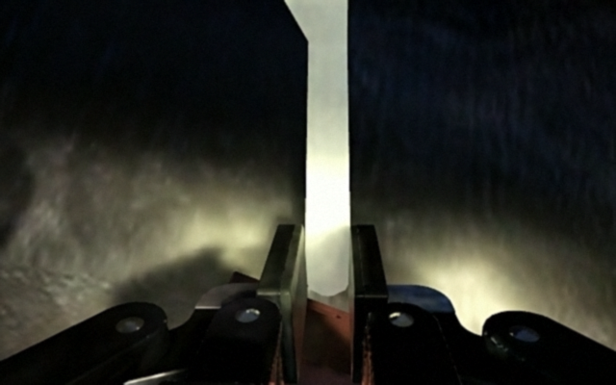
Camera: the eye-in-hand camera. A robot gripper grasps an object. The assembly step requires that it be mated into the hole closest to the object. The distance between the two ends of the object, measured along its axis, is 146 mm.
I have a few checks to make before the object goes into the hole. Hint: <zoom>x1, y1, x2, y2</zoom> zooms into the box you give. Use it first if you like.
<zoom>240, 110, 460, 330</zoom>
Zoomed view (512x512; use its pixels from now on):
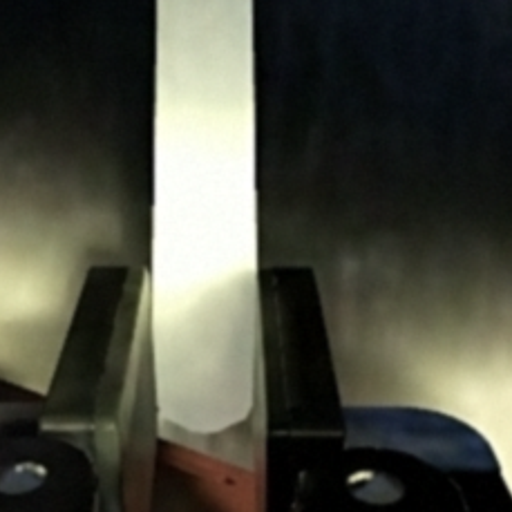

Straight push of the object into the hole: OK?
No. Tilt the object's tail end 22° right and 8° farther from the camera, pivoting on its leading end. Then guide it straight in.

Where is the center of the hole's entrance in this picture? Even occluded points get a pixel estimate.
x=185, y=466

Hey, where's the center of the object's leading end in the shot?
x=206, y=429

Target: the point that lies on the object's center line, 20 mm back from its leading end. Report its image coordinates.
x=202, y=280

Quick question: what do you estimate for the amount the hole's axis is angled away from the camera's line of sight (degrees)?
60

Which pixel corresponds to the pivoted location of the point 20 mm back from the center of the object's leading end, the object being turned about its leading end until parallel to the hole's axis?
x=271, y=289

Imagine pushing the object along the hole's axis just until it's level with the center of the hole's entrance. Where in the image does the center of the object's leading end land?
x=188, y=468
